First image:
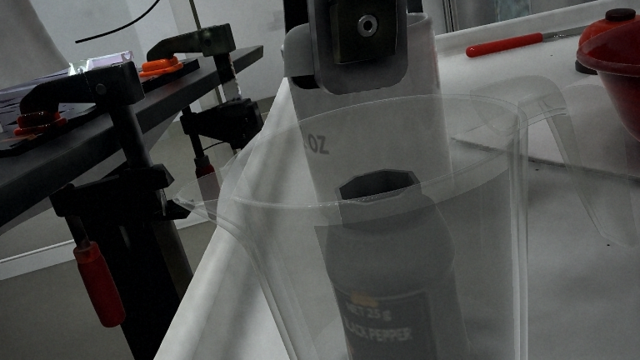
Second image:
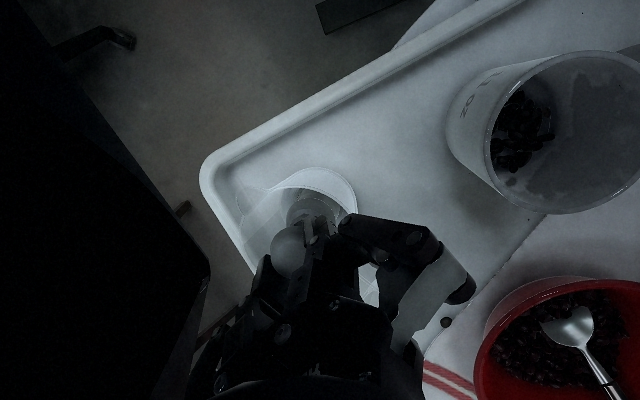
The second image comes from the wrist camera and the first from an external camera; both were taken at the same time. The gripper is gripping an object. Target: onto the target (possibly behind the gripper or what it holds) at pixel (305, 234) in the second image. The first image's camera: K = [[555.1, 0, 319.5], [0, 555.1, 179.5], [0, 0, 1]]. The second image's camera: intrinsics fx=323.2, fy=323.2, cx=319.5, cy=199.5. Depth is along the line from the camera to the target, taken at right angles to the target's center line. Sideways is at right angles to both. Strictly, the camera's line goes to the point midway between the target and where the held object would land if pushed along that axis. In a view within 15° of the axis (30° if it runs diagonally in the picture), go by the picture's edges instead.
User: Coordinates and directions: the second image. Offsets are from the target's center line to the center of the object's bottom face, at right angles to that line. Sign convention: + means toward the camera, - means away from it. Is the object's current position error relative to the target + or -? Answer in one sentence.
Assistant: The error is +.

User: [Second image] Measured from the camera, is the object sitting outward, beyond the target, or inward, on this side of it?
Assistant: Inward

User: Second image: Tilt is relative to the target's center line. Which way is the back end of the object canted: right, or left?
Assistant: It's canted right.

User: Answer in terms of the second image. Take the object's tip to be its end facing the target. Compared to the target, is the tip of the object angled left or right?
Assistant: Left.
